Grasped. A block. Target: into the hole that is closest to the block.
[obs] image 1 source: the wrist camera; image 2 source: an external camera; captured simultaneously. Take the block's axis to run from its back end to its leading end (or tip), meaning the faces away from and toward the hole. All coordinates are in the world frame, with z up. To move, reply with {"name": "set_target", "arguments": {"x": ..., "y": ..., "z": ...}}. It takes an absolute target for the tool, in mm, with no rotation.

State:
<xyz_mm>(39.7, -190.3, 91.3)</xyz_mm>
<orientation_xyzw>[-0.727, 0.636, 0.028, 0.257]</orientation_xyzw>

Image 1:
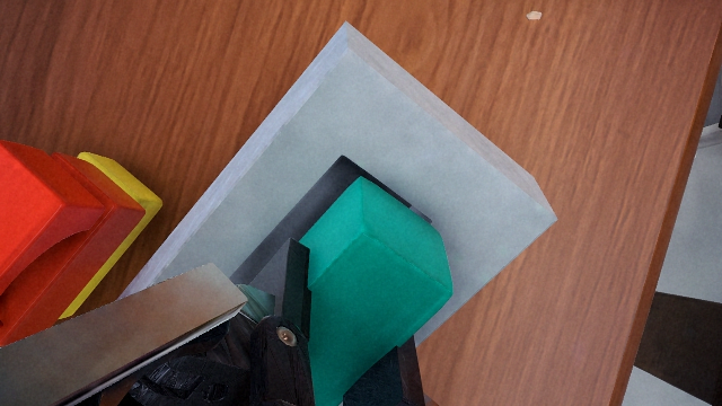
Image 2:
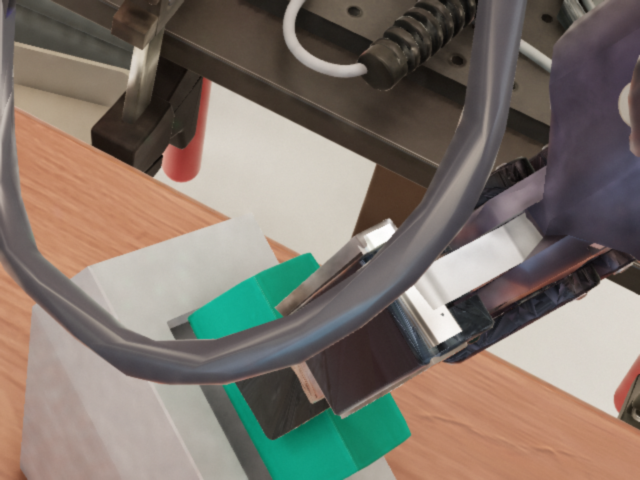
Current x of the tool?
39.7 mm
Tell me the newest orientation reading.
[-0.727, 0.636, 0.028, 0.257]
